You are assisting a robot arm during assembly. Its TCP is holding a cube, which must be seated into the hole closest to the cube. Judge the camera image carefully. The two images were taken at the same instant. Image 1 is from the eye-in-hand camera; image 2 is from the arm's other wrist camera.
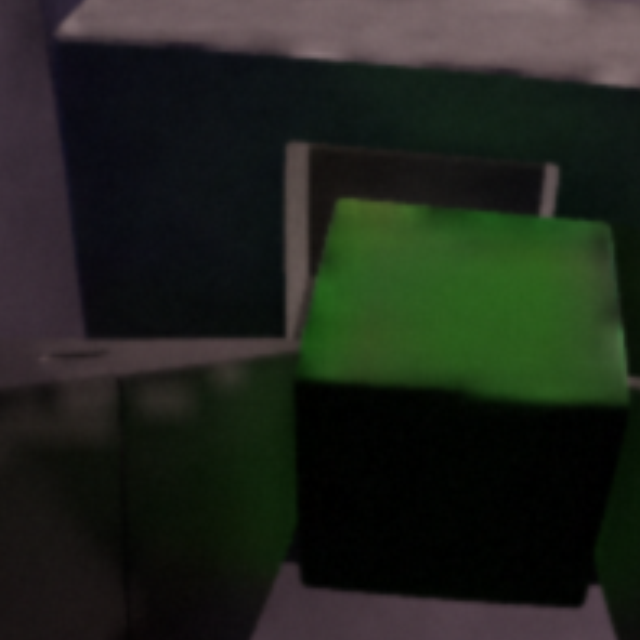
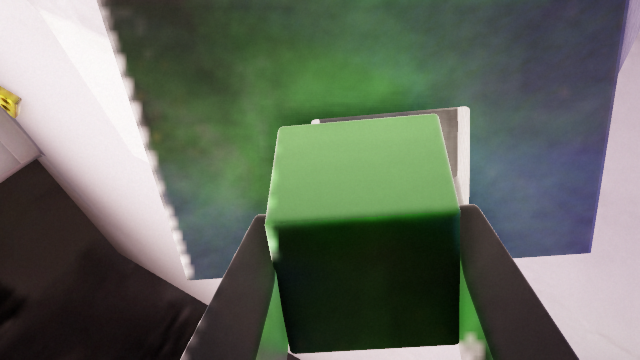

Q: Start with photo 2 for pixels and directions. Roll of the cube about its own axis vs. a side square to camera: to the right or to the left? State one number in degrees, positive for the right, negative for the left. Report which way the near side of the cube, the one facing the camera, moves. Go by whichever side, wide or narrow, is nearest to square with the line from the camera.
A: -2
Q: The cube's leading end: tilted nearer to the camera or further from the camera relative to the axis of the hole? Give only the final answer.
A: further
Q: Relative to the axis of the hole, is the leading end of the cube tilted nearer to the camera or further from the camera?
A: further
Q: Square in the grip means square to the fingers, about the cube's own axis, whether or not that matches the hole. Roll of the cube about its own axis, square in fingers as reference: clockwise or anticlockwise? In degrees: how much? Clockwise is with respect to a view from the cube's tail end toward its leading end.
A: anticlockwise, 2°
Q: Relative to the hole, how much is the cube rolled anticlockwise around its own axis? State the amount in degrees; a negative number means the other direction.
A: 0
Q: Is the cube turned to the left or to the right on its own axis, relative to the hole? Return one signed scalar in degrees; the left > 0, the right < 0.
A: 0
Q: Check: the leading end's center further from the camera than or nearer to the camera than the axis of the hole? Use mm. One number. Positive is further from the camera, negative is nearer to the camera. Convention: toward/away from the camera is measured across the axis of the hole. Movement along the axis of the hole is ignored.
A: -2.4
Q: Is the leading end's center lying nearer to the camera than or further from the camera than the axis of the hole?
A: nearer
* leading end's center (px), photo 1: [463, 315]
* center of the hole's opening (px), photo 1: [414, 267]
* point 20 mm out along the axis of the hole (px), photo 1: [399, 387]
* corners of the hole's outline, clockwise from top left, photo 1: [285, 140], [560, 164], [530, 378], [286, 358]
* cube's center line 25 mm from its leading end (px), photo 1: [452, 491]
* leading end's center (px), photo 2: [363, 183]
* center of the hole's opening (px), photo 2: [393, 176]
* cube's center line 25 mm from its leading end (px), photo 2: [367, 279]
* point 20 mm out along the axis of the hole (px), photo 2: [400, 250]
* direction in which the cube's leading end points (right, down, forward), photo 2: [0.02, -0.57, 0.82]
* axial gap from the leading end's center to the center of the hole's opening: 4.6 mm
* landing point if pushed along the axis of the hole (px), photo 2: [362, 168]
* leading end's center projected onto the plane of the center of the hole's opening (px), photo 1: [464, 290]
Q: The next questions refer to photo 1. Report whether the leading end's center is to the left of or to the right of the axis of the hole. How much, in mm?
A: right, 5.6 mm
